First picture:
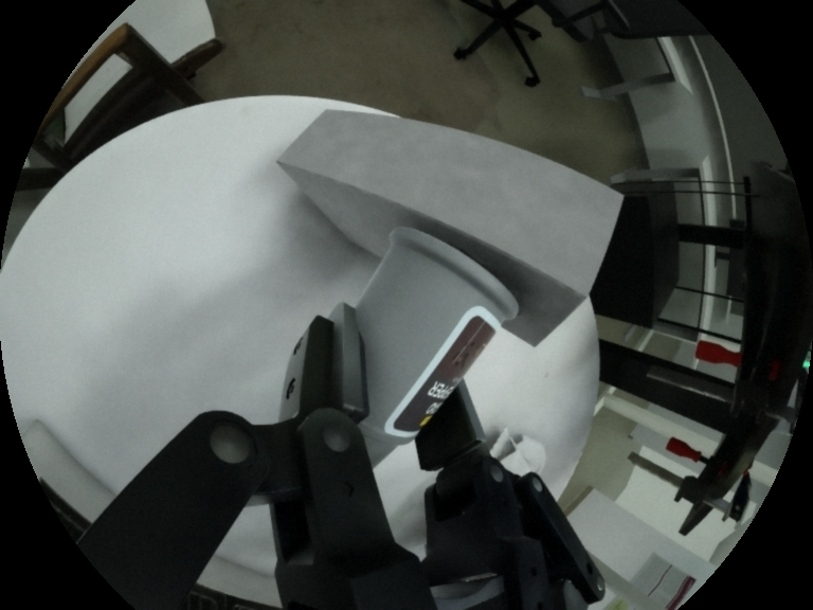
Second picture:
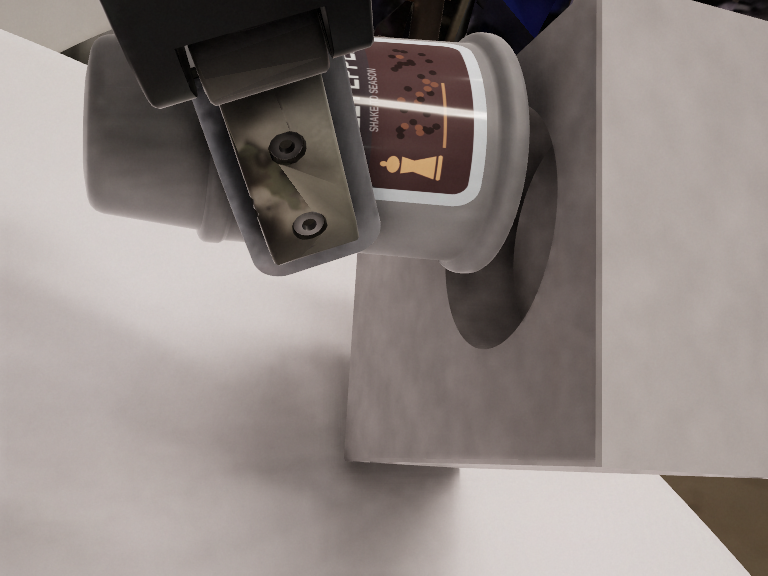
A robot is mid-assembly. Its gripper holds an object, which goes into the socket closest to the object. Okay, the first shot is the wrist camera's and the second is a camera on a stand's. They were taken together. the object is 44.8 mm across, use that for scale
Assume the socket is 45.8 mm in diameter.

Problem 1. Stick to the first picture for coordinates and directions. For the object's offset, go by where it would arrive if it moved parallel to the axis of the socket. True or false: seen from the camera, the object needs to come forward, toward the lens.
False
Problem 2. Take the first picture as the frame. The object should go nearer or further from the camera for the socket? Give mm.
Further, 13.1 mm.
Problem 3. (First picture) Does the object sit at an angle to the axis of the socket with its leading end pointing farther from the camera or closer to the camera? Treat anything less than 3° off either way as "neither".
closer
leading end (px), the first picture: [457, 269]
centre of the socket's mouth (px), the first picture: [468, 279]
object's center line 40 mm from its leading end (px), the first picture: [382, 376]
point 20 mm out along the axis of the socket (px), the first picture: [437, 327]
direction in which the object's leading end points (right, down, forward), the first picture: [0.57, -0.82, -0.02]
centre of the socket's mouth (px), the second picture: [494, 227]
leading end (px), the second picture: [478, 155]
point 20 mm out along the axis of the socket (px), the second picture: [393, 211]
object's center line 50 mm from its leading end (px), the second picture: [211, 135]
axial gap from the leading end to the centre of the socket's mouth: 3.2 mm
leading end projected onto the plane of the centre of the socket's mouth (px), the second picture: [493, 158]
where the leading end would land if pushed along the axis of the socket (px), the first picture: [462, 261]
